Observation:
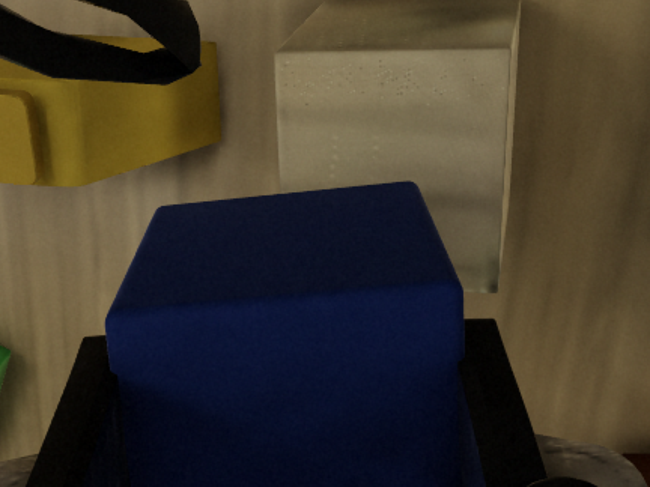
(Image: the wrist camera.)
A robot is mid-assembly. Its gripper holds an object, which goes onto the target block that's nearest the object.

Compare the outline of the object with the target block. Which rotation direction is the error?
Counterclockwise
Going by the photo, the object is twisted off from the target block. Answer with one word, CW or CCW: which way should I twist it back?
CW
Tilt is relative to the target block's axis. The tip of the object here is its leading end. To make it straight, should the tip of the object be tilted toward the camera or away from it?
The tip should be tilted 12.3° toward the camera.
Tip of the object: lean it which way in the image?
Right
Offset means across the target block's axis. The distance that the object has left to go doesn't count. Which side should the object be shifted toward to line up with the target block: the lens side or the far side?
the lens side
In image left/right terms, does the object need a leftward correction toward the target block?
No
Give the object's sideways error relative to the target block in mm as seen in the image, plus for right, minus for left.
-8 mm
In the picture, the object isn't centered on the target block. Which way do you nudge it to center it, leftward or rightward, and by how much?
Rightward, 8 mm
